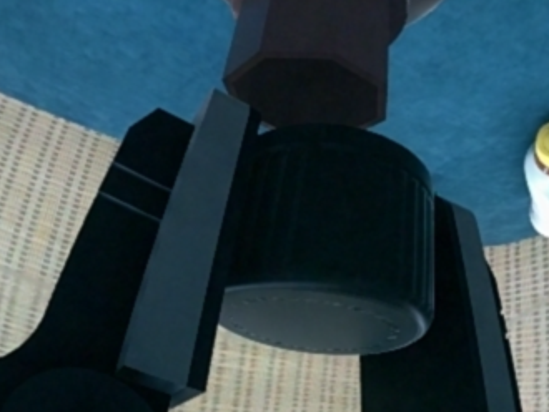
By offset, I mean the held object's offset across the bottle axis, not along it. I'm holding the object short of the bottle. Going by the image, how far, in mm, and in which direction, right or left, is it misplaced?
4.6 mm, right
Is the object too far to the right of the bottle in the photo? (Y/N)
Y
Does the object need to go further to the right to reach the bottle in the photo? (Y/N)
N
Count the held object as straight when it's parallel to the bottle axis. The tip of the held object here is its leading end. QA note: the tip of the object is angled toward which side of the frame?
Right
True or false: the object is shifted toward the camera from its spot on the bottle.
False
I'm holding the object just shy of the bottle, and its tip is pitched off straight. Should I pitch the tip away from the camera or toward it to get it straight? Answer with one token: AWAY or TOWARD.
TOWARD
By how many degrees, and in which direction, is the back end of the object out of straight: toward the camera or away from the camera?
11.8°, toward the camera
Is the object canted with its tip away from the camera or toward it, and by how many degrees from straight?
Tip away from the camera, 11.8°
